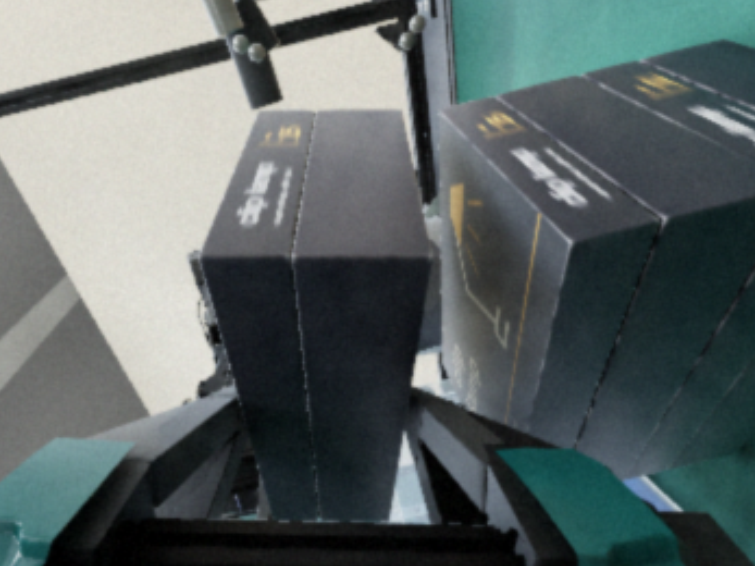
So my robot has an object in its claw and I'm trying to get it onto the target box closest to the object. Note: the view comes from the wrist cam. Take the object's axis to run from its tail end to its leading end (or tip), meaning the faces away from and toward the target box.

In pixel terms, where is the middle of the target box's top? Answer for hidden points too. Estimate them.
(476, 331)

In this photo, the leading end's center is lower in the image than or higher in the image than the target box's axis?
higher

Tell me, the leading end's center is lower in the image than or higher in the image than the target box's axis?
higher

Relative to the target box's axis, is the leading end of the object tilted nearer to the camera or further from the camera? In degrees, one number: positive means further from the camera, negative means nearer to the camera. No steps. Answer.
0

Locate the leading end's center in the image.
(395, 338)

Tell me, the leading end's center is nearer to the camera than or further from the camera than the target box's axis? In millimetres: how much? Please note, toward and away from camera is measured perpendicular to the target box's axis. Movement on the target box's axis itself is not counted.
Can't tell exactly from this view: somewhere between 6 mm nearer and 7 mm further. A closer look or another angle would help.

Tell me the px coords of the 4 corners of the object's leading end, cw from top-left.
(402, 108), (433, 256), (389, 522), (380, 368)

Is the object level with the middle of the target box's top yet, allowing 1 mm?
no

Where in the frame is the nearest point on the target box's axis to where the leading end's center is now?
(397, 350)

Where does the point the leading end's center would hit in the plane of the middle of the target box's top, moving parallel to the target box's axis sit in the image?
(474, 319)

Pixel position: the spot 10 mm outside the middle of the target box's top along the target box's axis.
(452, 337)

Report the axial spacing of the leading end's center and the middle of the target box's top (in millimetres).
32

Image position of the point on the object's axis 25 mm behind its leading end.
(332, 337)
